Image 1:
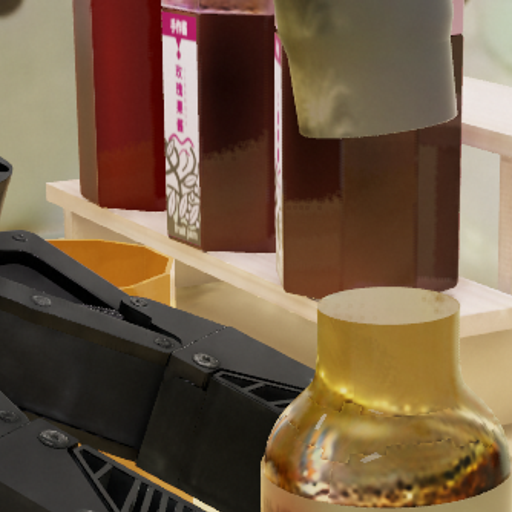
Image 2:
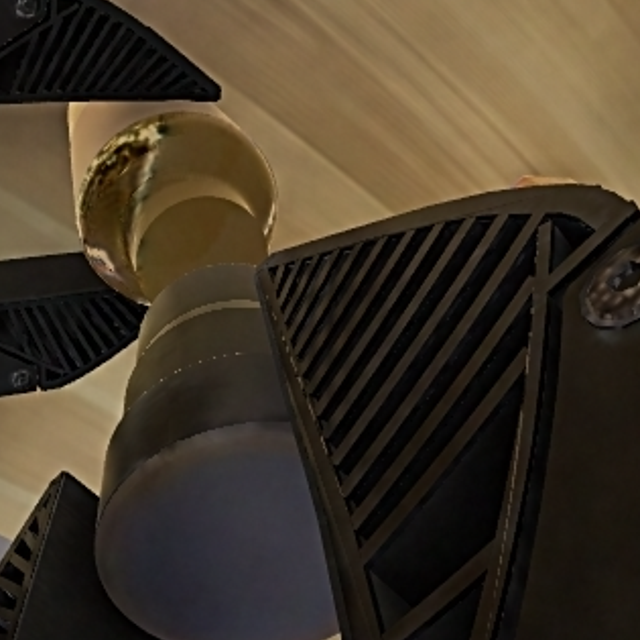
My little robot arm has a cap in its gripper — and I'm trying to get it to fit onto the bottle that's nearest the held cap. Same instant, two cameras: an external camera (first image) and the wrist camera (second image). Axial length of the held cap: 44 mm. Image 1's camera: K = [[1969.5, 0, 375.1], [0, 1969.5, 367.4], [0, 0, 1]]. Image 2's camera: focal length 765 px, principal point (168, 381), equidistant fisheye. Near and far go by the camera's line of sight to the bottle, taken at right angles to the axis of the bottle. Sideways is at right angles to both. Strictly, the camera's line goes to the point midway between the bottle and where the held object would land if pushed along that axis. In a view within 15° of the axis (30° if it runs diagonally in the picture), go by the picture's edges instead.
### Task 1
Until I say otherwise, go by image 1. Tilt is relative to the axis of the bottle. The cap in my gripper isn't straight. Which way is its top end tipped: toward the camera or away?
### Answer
Away from the camera.

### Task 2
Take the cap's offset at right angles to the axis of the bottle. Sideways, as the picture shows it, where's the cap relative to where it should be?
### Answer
Too far left

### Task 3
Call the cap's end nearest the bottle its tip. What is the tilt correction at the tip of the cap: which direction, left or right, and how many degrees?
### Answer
Left, 7°

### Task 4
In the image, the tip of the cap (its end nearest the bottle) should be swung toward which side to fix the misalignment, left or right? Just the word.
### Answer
left

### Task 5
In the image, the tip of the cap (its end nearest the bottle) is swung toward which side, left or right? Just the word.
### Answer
right
